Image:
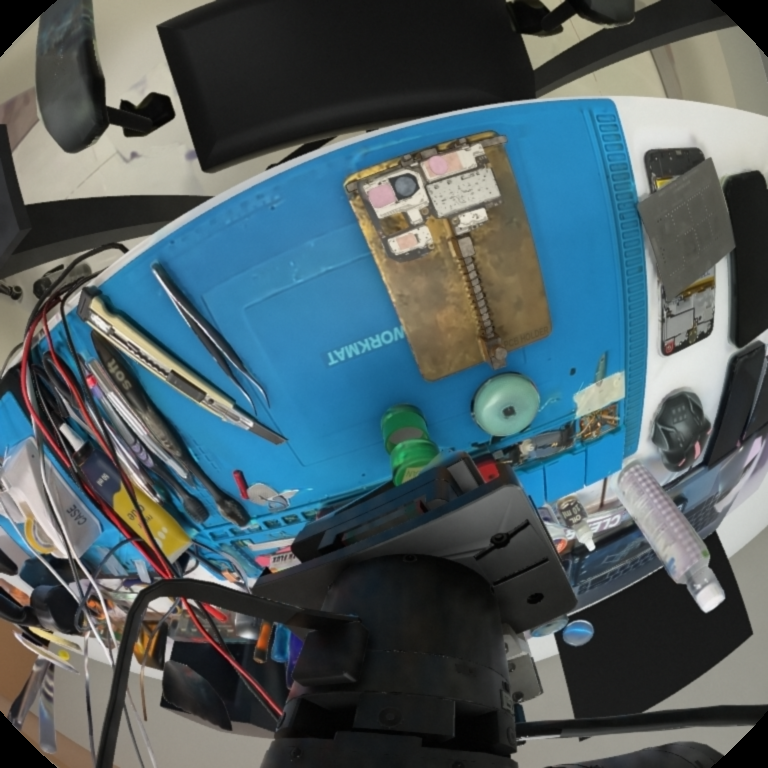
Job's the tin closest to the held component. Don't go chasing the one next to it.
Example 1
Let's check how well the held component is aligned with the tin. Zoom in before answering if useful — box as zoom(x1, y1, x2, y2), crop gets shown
zoom(360, 400, 470, 510)
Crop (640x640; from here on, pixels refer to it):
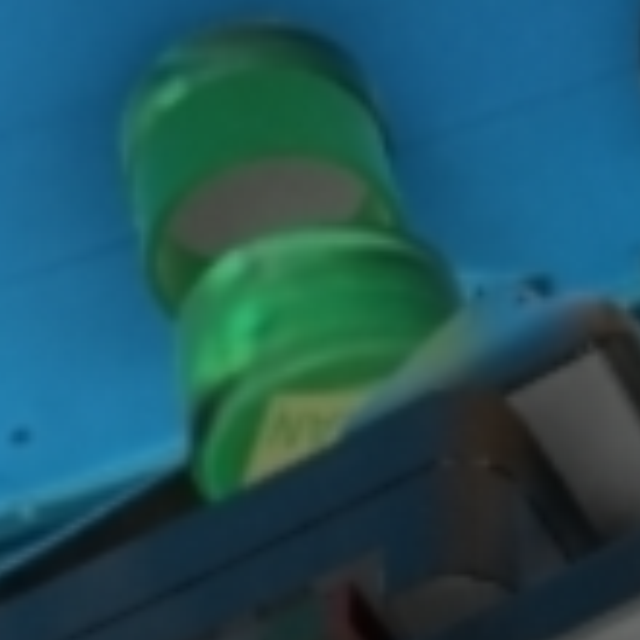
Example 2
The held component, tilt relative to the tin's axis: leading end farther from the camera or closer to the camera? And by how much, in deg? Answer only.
4.2 deg closer
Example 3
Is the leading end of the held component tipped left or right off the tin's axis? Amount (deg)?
0.1 deg left
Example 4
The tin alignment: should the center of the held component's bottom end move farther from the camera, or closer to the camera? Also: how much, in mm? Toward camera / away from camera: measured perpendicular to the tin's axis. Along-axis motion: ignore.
8.5 mm closer
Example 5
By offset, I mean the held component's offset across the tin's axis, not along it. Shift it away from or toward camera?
Toward
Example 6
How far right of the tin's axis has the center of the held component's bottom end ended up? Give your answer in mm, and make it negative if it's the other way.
2.6
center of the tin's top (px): (276, 254)
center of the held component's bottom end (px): (320, 332)
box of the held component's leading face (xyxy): [173, 220, 466, 433]
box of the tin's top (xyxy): [144, 145, 408, 354]
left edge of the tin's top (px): (146, 282)
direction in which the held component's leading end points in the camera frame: [-0.09, -0.53, 0.84]
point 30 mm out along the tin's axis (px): (320, 463)
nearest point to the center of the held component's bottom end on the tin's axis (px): (280, 274)
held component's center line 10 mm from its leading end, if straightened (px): (335, 398)
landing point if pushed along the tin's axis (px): (316, 311)
